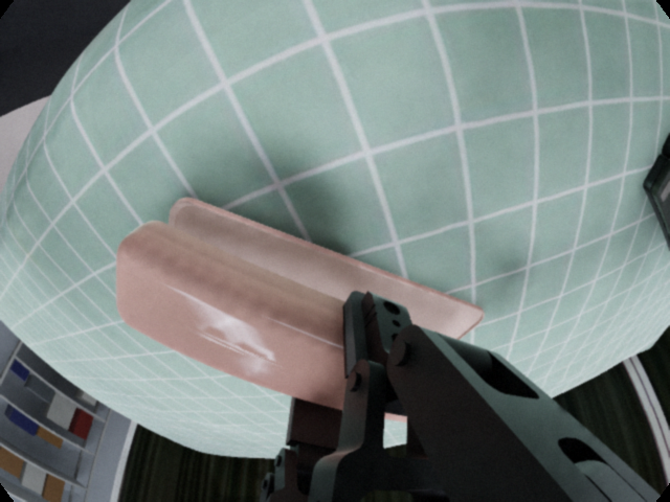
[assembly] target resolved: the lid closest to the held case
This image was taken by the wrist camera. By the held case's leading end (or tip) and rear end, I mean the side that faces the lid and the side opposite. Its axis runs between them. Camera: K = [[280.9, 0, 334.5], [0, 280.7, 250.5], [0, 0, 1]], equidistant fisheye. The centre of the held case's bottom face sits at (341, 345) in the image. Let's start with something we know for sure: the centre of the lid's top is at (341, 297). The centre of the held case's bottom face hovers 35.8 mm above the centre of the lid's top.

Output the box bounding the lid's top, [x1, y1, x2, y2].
[164, 205, 483, 347]

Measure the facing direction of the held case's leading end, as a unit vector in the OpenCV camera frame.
[0.00, -0.43, 0.90]

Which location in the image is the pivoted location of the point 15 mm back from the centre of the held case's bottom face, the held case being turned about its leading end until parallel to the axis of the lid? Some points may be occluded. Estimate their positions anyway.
(342, 376)

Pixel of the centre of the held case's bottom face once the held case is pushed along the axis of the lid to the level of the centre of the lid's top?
(339, 286)

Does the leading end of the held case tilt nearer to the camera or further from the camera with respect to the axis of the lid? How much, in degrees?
13° further

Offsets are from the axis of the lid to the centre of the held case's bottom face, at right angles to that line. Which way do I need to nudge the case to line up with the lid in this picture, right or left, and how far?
Right, 0.9 mm

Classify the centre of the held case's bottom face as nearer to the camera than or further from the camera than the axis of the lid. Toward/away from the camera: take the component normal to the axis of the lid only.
nearer

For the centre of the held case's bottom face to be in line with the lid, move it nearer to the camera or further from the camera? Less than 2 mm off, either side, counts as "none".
further
